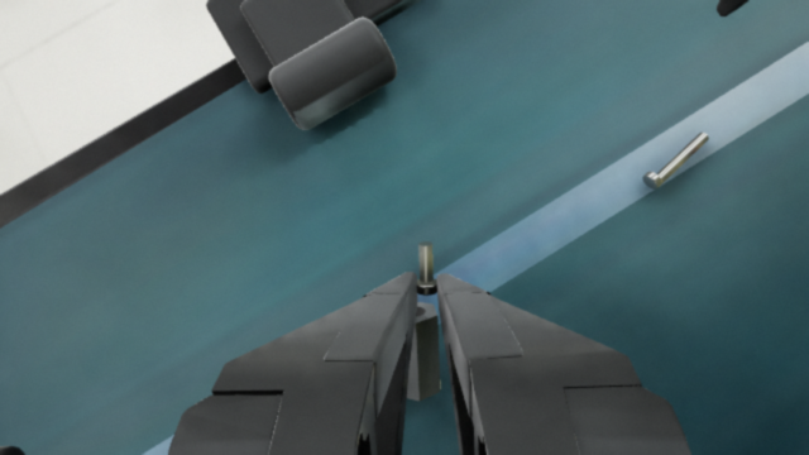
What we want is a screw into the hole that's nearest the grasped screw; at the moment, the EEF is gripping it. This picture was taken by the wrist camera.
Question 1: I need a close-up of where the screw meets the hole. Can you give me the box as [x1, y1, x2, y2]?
[320, 230, 490, 400]
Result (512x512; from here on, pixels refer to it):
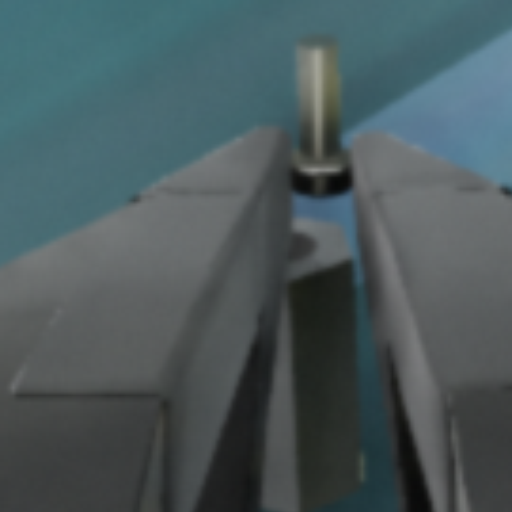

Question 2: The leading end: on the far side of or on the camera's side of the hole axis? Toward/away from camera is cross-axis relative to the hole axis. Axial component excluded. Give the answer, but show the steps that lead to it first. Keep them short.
Leading end at (322, 184), hole at (280, 246)
Gap along the axis ≈ 10.3 mm
Pushed straight in, it lands at (326, 281)
Its miss has a component of 37.1 px towards the camera
Scale that way ≈ 4.47 px/mm
Offset = 37.1 / 4.47 = 8.3 mm
=> camera's side

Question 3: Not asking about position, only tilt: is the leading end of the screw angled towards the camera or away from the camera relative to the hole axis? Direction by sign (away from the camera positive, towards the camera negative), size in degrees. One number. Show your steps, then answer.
If it were straight, the screw would be seen about 66° from end-on
It's seen about 66° from end-on
Its back end leans 66 - 66 = 0°
=> 0
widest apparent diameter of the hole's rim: 74 px
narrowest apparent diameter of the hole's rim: 32 px
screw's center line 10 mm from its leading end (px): (319, 87)
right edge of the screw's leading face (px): (357, 183)
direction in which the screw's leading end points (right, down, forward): [0.04, 0.95, 0.30]
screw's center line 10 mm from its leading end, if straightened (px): (318, 87)
